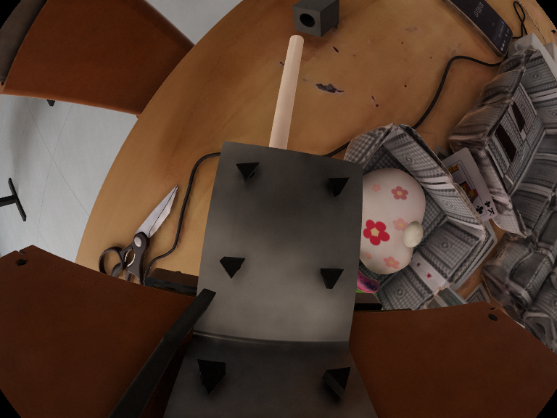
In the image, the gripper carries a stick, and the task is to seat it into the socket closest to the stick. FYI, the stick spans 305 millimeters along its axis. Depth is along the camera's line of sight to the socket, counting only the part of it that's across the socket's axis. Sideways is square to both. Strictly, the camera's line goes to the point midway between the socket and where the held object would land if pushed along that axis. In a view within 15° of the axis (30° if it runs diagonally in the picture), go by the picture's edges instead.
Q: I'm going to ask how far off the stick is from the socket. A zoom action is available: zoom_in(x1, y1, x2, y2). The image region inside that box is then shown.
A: zoom_in(250, 0, 350, 100)
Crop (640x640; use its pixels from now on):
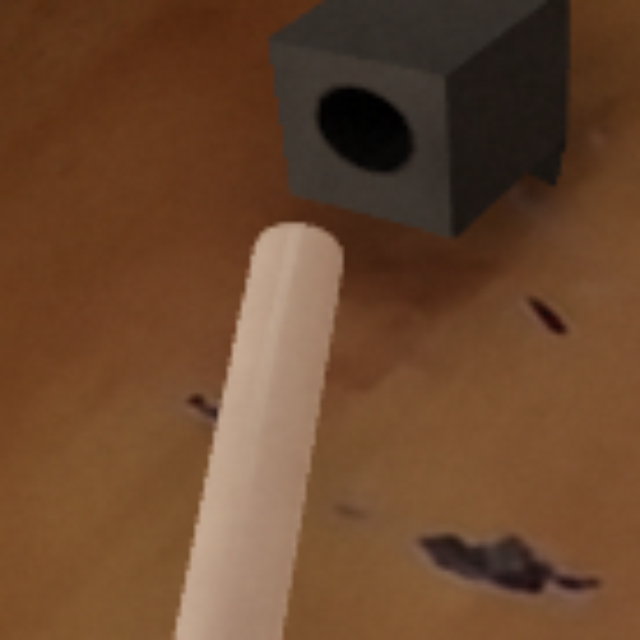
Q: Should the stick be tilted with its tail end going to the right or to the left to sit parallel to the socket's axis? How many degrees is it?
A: 24° left
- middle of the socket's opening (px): (364,129)
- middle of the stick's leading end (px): (298,252)
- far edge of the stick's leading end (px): (276,276)
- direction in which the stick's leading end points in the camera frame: [0.13, -0.99, 0.07]
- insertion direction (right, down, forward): [0.56, -0.82, 0.10]
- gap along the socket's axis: 29 mm
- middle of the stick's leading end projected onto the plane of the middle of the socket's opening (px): (416,151)
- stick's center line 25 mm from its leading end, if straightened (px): (182,360)
